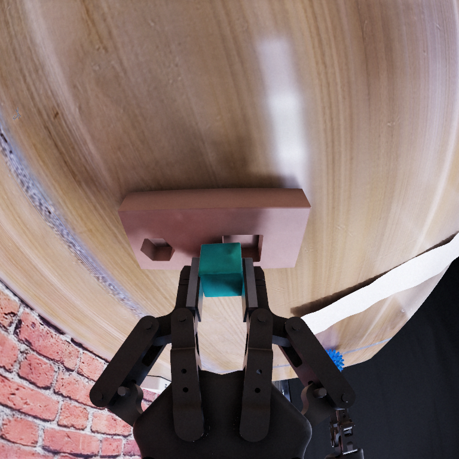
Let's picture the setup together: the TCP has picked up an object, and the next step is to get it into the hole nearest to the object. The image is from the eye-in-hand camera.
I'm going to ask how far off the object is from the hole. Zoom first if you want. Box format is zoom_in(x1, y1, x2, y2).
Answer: zoom_in(150, 180, 310, 340)
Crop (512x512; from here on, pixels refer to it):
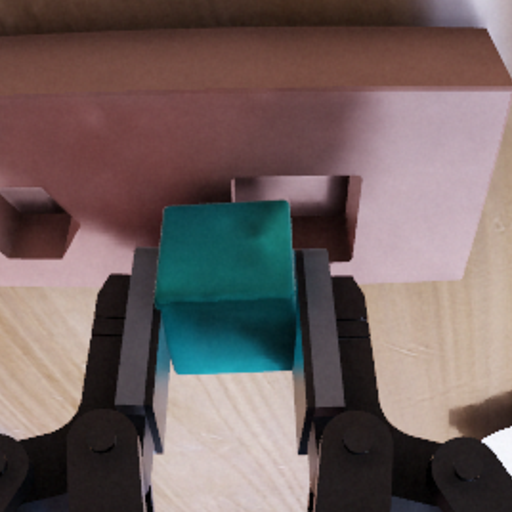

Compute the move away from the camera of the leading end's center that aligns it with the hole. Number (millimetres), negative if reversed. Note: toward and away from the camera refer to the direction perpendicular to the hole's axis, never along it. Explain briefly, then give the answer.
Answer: Leading end at x=231, y=243, hole at x=295, y=222
Gap along the axis ≈ 4.0 mm
Pushed straight in, it lands at x=231, y=229
Its miss has a component of 5.2 px further from the camera
Scale that way ≈ 3.09 px/mm
Offset = 5.2 / 3.09 = 1.7 mm
=> -1.7

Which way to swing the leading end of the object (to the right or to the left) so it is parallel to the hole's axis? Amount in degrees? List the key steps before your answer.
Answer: Leading end at x=231, y=243
20 mm back along its center line: x=230, y=317
If it were straight, that would be at x=230, y=317
The difference has a component of 0.4 px to the left
At about 4.99 px/mm, that's 0.4 / 4.99 = 0.1 mm
Its back end leans asin(0.1 / 20) = 0° that way
=> 0°

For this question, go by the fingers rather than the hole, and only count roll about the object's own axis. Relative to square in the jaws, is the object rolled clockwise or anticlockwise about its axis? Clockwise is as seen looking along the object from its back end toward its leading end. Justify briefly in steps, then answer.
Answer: Across its leading end, its midline runs from x=172, y=246 to x=291, y=239
Square in the fingers, that would run from x=171, y=242 to x=291, y=243
So it's rolled about 5° anticlockwise
=> Anticlockwise

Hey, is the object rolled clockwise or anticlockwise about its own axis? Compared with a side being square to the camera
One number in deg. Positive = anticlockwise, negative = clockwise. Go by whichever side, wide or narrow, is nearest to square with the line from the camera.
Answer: 6

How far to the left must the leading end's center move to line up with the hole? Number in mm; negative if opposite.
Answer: -14.2

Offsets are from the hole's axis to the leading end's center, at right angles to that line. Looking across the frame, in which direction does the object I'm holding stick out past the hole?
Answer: To the left.

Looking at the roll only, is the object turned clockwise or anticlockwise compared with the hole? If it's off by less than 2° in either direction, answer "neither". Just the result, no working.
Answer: Anticlockwise

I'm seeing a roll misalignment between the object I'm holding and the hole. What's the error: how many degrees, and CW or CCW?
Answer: 3° CCW
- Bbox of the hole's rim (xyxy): [231, 174, 363, 264]
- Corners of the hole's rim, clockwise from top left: x=231, y=177, x=363, y=174, x=351, y=262, x=235, y=264
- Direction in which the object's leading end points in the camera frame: [-0.01, -0.66, 0.75]
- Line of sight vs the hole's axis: 47°
